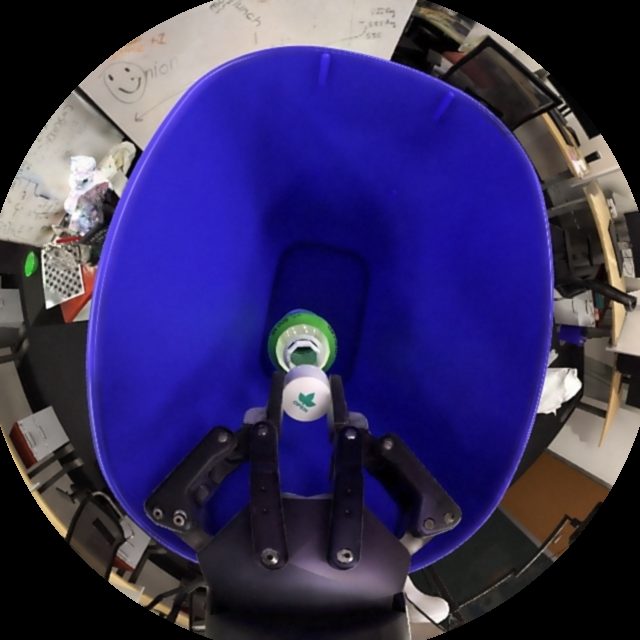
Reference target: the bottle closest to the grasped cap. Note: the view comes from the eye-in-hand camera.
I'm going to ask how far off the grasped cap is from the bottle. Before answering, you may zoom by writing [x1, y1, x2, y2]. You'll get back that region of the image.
[230, 310, 340, 420]
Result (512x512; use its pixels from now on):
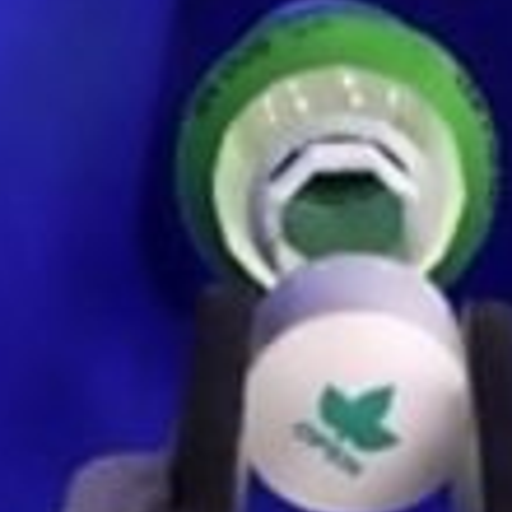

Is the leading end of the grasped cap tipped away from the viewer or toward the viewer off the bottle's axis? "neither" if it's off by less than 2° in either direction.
toward

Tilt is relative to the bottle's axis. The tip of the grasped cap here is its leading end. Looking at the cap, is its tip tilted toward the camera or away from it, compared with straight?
toward

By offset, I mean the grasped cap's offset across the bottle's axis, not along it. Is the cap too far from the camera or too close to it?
Too far from the camera, by 13.5 mm.
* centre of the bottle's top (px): (344, 236)
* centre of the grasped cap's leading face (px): (353, 352)
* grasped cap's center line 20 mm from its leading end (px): (355, 418)
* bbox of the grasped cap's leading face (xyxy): [248, 253, 458, 443]
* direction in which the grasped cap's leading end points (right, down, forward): [-0.07, -0.15, 0.99]

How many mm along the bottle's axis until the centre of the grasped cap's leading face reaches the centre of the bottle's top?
Unclear from nearly end-on: probably 12 to 29 mm. A side view would help.
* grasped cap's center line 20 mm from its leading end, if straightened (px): (359, 406)
